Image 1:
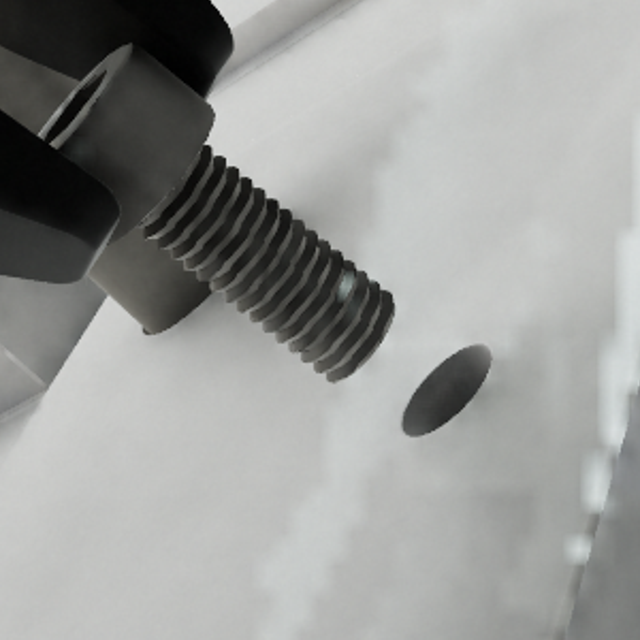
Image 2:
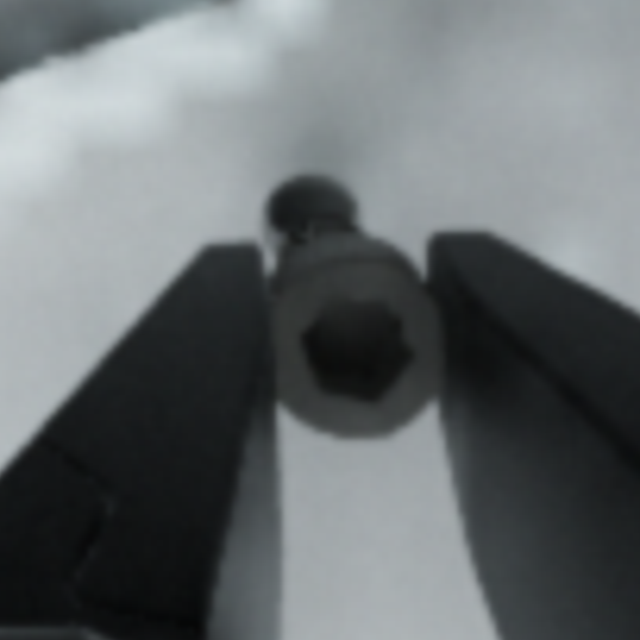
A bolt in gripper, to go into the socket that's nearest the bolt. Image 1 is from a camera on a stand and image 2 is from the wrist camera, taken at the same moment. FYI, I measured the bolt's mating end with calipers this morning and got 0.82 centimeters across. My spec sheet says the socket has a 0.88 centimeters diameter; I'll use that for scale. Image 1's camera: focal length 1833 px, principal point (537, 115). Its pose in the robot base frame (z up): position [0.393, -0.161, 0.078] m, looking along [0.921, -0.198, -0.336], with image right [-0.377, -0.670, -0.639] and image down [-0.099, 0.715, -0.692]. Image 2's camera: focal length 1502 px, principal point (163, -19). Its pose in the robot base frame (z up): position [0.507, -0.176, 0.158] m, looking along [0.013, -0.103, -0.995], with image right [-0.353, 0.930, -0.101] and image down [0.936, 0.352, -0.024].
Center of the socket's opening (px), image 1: (445, 388)
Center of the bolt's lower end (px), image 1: (363, 340)
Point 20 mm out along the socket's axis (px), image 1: (268, 215)
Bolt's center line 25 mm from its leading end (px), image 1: (108, 136)
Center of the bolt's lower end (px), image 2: (322, 258)
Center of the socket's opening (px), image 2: (311, 223)
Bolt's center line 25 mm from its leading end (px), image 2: (351, 335)
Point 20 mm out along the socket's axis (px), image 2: (310, 258)
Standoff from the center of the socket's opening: 0.72 cm
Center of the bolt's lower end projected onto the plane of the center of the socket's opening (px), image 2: (322, 245)
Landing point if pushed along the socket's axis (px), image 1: (425, 399)

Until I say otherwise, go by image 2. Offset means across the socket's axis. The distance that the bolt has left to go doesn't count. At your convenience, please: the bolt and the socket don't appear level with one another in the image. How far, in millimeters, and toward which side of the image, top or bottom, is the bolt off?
Toward the bottom, 2.0 mm

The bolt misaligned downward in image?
Yes

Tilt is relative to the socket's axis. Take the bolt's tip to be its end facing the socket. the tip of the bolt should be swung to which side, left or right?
right

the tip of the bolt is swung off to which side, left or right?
left

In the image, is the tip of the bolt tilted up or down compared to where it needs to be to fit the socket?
up

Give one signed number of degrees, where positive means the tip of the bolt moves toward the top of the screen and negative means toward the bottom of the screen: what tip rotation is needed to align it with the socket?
-3.2
